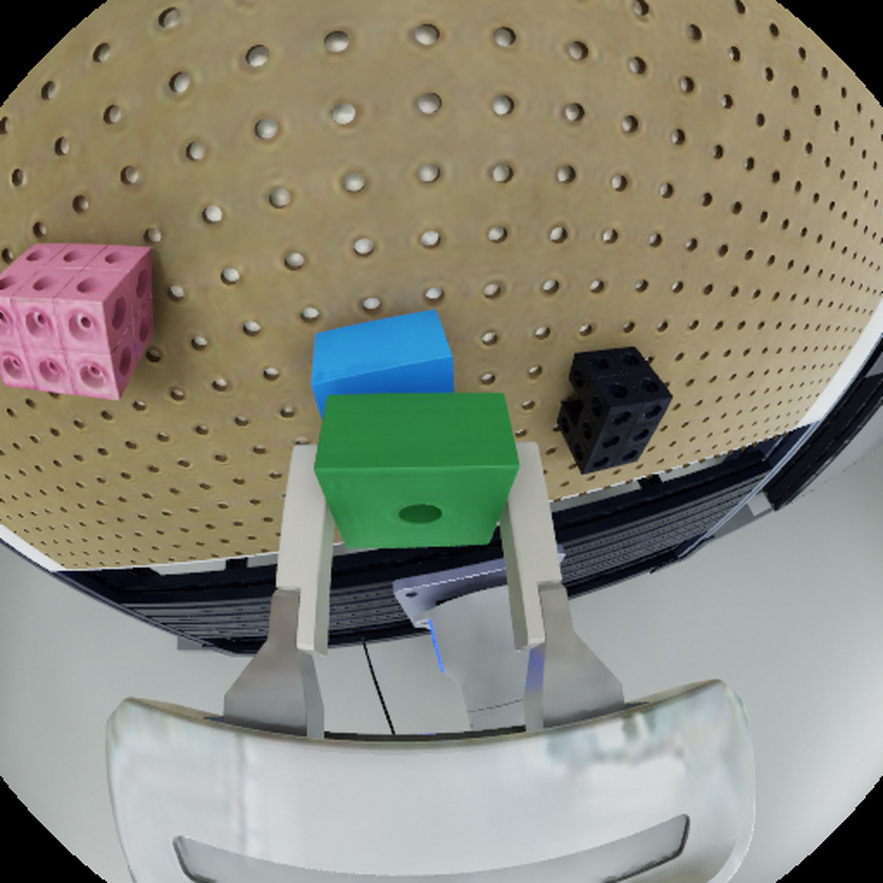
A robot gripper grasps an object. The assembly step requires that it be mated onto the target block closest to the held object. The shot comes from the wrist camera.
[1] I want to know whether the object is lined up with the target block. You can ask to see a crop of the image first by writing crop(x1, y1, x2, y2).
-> crop(240, 250, 550, 560)
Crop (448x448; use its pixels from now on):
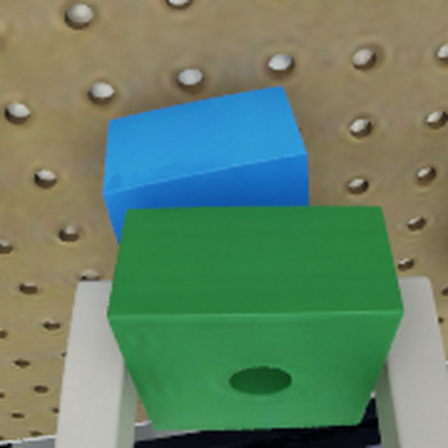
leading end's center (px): [254, 283]
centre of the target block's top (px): [215, 257]
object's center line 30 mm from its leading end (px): [256, 380]
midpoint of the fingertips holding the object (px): [254, 303]
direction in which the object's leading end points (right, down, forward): [-0.05, -0.79, 0.61]
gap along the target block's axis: 8.5 mm
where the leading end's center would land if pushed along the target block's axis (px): [249, 260]
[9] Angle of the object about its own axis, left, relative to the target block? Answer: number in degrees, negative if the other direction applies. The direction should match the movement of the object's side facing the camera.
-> -5
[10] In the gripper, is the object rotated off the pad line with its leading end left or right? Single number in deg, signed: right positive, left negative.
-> 0
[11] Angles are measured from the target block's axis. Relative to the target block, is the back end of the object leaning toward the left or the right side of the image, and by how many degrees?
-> Toward the left side, 8 degrees
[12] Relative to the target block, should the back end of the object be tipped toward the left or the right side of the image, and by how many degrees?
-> Toward the right side, 8 degrees
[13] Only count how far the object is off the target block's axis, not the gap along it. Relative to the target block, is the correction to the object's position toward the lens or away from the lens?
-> Toward the lens
